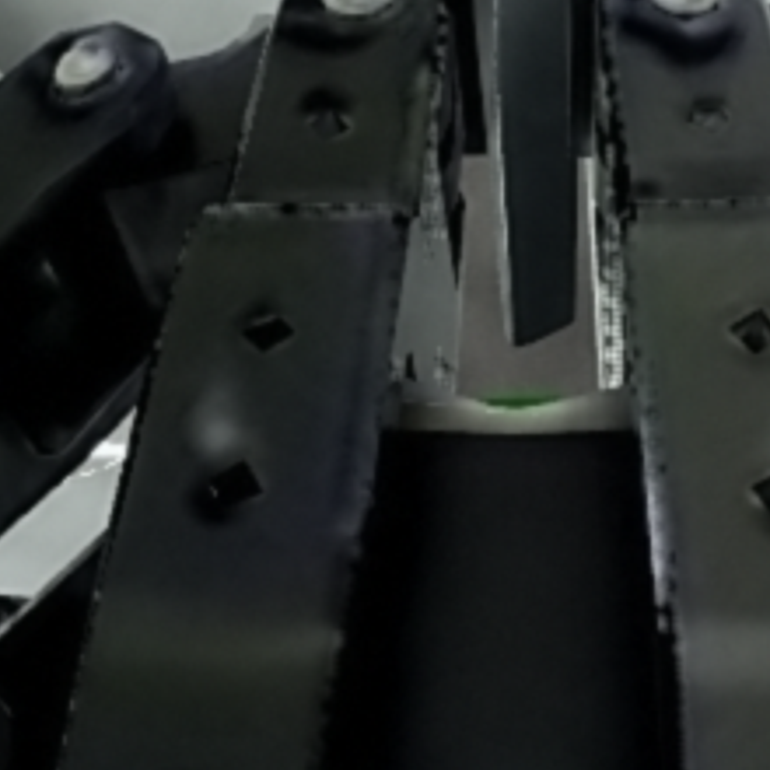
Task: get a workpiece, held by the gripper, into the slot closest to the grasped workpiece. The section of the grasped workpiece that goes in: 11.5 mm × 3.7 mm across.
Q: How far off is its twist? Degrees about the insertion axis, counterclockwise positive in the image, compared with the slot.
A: +26

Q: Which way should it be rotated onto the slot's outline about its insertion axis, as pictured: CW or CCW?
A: CW

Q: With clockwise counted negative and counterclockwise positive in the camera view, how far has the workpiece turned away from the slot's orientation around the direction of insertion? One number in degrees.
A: +26°

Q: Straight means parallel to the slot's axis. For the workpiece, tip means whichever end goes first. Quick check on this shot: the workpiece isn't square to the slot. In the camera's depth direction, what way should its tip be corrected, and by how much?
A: Away from the camera, 5°

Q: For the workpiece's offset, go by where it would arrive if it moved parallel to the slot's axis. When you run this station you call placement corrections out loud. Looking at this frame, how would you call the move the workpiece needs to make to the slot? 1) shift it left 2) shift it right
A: 1

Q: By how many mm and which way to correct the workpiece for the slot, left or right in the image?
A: 3.8 mm left

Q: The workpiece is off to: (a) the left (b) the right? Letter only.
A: b
